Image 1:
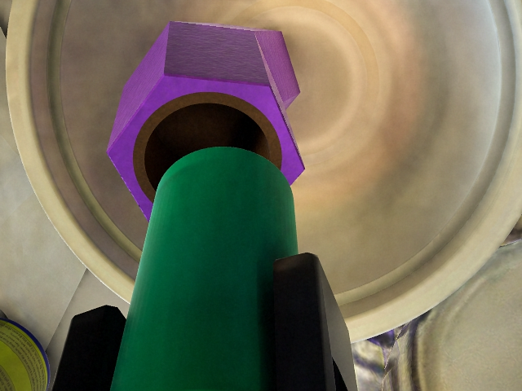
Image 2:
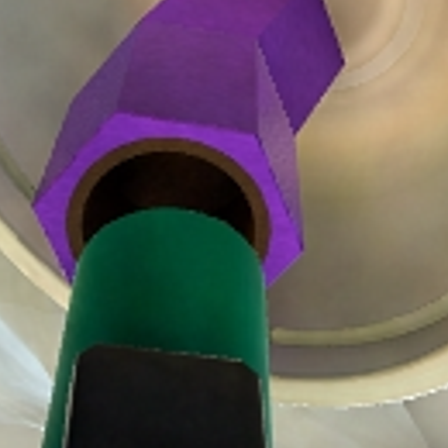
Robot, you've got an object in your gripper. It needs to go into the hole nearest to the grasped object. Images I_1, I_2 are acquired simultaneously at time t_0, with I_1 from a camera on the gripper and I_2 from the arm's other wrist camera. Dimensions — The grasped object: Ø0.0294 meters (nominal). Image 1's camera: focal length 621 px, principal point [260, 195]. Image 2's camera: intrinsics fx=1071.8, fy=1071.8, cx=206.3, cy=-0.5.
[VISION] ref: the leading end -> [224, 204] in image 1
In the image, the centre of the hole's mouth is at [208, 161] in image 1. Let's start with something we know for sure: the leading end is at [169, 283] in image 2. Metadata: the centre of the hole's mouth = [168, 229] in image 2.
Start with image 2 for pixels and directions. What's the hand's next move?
Tilt the object's rear end 2.2° left and 6.4° to the near side, pivoting on its leading end. Move the object 1.4 mm left and 2.7 mm to the far side. Then slide it straight in.
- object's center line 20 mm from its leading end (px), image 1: [220, 267]
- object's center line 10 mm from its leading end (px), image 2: [166, 329]
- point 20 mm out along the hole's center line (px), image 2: [158, 297]
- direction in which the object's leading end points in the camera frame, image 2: [0.01, -0.43, 0.90]
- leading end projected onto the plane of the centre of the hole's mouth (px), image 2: [178, 216]
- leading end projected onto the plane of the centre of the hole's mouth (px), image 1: [221, 162]
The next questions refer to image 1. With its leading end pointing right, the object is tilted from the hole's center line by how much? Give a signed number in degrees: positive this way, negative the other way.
5.1
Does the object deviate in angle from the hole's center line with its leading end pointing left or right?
right
